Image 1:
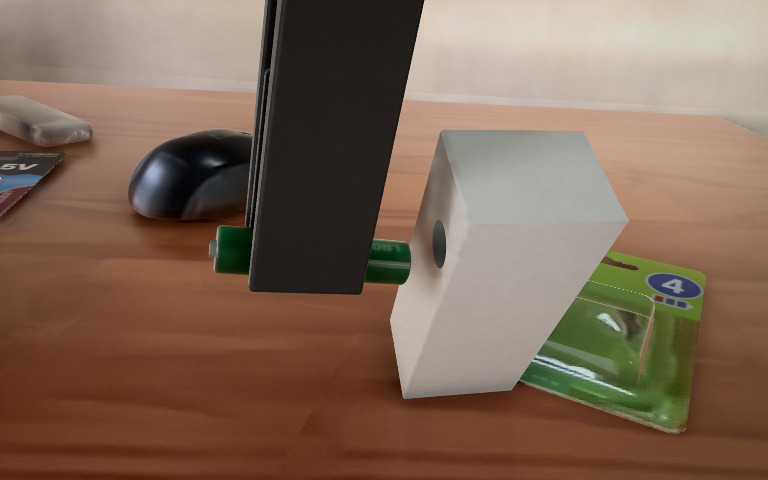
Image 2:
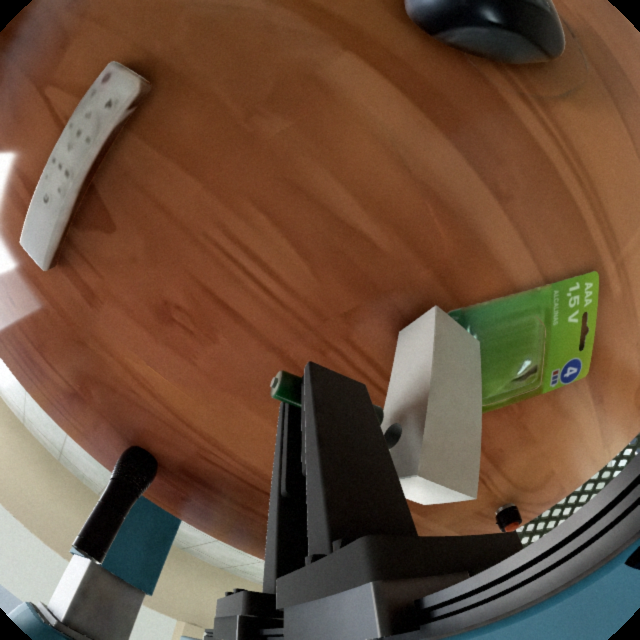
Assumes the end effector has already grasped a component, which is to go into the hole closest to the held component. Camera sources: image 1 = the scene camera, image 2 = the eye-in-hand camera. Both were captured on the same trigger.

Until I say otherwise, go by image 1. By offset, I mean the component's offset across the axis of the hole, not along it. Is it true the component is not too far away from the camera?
No
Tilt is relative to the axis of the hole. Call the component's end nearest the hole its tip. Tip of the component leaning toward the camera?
No
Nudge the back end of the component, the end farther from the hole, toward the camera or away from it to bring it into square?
Away from it
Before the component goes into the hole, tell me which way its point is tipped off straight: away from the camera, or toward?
Away
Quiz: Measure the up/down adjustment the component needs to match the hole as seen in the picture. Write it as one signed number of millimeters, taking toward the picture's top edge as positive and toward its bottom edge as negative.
+4.3 mm
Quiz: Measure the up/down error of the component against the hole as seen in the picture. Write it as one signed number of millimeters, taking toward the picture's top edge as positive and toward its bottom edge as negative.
-4.3 mm
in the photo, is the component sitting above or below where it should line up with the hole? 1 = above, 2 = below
2
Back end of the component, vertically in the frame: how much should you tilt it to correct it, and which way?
6°, down
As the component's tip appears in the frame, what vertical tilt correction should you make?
Tip tilted up
